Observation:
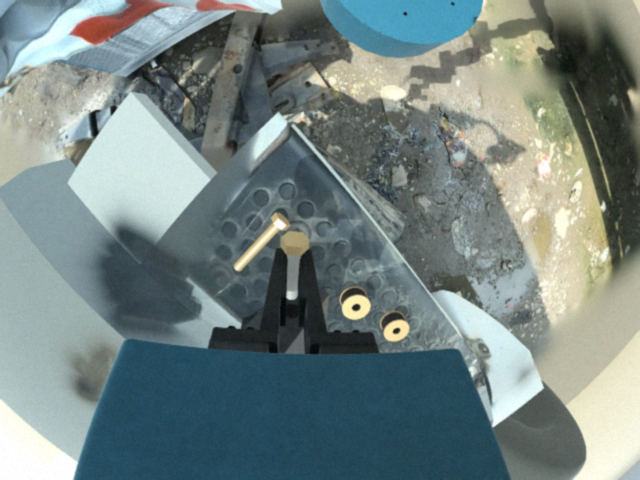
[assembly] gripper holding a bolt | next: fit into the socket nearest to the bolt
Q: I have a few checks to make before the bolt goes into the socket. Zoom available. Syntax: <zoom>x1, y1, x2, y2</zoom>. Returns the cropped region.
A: <zoom>250, 260, 350, 360</zoom>
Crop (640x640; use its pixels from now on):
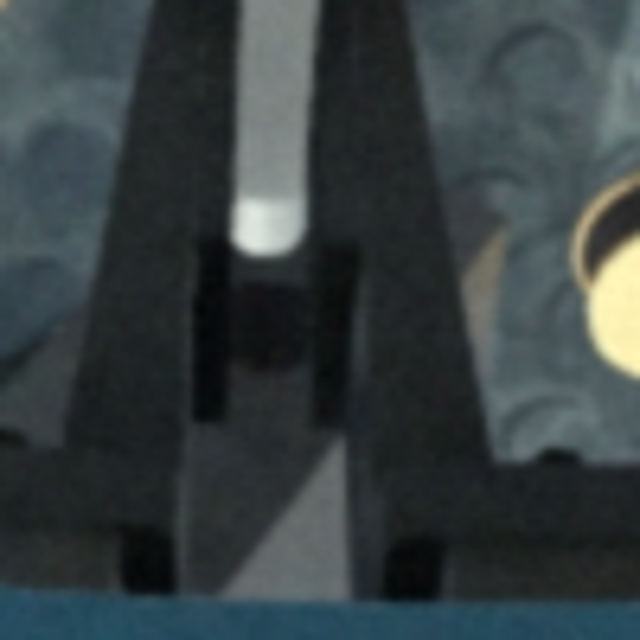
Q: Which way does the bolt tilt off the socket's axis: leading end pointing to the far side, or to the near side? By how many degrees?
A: 0°
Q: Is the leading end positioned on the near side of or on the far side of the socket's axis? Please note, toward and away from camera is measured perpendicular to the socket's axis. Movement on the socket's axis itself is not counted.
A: Far side
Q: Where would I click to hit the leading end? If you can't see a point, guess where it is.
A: (265, 227)
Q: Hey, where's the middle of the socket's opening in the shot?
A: (267, 325)
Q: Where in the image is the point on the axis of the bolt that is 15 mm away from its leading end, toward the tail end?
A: (271, 122)
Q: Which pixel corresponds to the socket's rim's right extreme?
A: (327, 327)
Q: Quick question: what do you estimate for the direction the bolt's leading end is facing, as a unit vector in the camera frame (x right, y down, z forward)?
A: [-0.10, 0.79, 0.60]
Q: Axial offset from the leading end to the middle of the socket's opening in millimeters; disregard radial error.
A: 13 mm
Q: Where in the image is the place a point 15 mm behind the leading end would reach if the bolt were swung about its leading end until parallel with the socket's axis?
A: (268, 123)
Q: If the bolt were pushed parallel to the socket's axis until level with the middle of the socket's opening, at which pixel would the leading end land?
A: (262, 311)
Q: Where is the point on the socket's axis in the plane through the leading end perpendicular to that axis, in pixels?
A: (270, 240)
